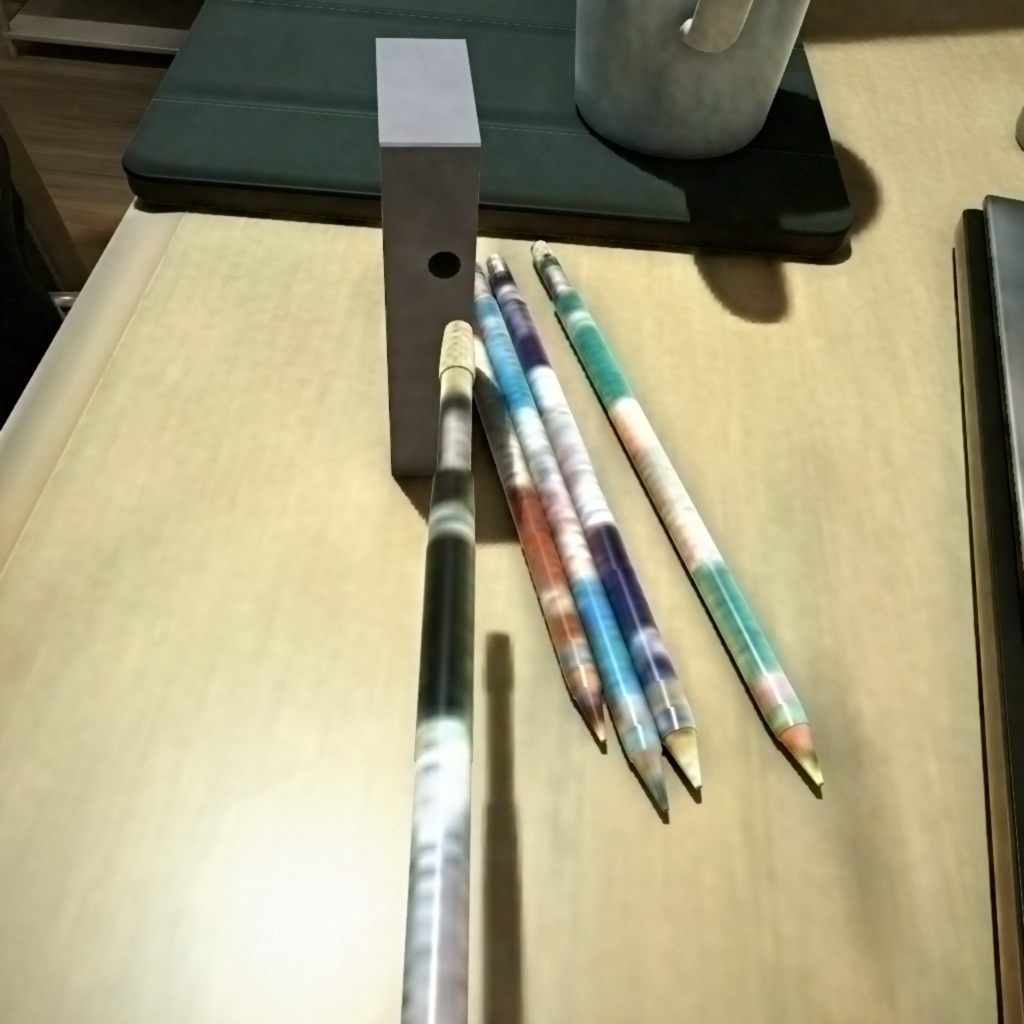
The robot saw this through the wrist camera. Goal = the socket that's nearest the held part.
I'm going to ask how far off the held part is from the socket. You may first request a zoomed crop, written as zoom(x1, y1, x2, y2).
zoom(350, 80, 720, 450)
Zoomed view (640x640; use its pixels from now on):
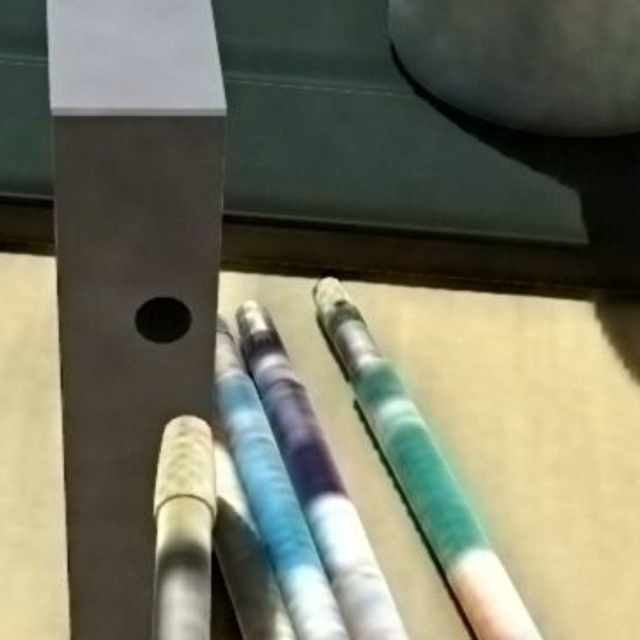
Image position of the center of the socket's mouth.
(163, 320)
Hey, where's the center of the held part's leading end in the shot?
(187, 432)
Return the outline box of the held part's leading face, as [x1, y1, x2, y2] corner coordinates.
[162, 412, 213, 452]
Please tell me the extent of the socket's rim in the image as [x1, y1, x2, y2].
[134, 296, 192, 343]
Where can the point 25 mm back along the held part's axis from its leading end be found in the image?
(182, 577)
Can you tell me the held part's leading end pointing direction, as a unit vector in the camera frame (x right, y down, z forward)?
[-0.01, -0.73, 0.69]
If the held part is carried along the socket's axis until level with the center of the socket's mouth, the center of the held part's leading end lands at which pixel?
(171, 271)
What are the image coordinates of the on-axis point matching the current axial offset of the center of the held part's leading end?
(178, 482)
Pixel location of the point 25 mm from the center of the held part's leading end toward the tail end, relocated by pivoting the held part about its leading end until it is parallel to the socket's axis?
(203, 588)
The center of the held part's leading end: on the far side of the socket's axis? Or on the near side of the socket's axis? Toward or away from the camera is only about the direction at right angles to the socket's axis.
near side
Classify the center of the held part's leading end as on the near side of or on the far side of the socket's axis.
near side
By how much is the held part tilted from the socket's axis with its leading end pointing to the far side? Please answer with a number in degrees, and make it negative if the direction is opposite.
4
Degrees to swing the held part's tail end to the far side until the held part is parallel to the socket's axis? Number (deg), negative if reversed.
4
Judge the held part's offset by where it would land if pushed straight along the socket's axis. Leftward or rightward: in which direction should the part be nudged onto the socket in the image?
Leftward
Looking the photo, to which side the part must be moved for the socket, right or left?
Left
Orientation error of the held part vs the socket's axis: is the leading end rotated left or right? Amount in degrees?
right, 5 deg
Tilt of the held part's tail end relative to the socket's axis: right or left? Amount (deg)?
left, 5 deg
